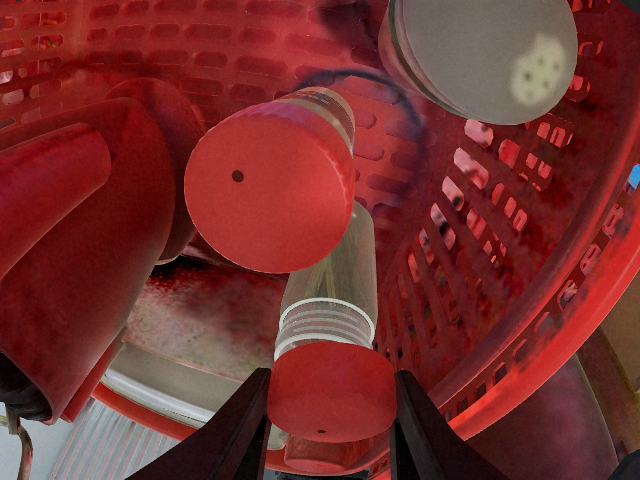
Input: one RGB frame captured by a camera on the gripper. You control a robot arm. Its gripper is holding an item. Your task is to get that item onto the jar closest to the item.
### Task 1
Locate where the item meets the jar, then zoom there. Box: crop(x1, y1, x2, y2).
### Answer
crop(220, 240, 460, 480)
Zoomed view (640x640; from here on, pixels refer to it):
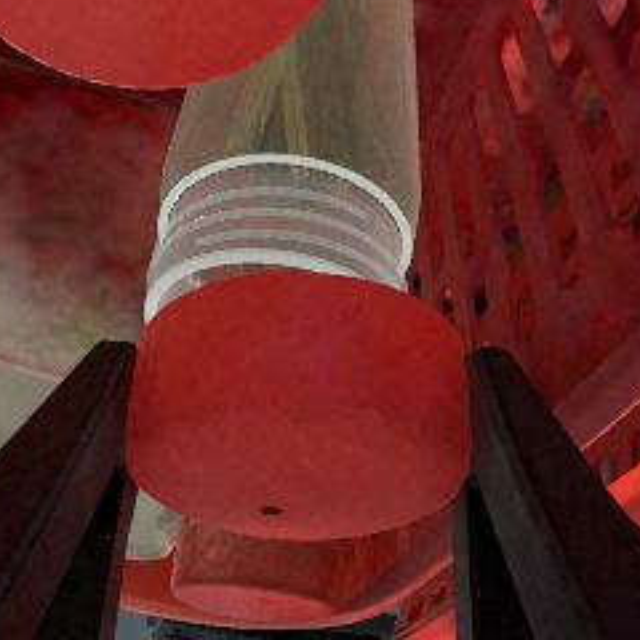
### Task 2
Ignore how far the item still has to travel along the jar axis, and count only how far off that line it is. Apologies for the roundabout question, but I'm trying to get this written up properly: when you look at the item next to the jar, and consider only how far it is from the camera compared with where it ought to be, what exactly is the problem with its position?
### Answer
It's too far from the camera
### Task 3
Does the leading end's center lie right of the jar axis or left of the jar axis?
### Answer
right
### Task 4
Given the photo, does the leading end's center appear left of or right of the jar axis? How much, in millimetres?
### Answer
right, 4.5 mm
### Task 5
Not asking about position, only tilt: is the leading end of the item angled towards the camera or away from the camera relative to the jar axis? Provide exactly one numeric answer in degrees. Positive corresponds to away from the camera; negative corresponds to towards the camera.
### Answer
2
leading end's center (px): (300, 371)
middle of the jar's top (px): (270, 336)
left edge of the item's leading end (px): (137, 356)
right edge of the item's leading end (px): (461, 377)
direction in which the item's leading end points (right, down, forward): [0.06, -0.52, 0.85]
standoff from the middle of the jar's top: 3.9 mm
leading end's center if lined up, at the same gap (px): (267, 361)
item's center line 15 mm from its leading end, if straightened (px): (288, 473)
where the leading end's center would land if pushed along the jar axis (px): (303, 347)
